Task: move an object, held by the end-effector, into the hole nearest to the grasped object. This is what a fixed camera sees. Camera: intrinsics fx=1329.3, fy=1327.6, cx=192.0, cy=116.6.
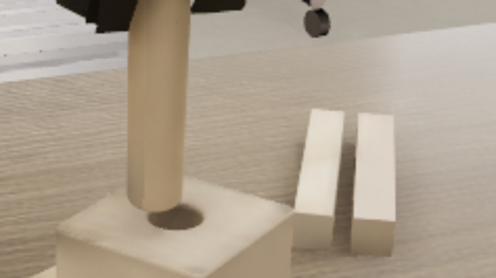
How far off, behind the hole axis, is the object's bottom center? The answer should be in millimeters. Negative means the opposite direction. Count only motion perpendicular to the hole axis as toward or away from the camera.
-3.6

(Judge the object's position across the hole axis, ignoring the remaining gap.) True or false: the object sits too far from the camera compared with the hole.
False

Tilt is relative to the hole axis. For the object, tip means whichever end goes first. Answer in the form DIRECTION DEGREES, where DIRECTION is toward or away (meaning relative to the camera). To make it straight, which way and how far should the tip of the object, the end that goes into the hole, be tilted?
toward 13

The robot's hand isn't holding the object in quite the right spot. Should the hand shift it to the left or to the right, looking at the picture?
It should shift it to the right.

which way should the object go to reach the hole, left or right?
right

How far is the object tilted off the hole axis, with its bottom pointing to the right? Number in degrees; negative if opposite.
-1
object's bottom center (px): [154, 195]
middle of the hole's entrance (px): [175, 215]
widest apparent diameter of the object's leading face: 56 px
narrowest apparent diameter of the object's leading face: 36 px
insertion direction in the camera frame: [-0.02, 0.92, 0.39]
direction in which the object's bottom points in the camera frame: [-0.04, 0.80, 0.59]
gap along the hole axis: 5.6 mm
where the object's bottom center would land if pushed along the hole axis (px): [154, 225]
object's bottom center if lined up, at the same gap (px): [175, 186]
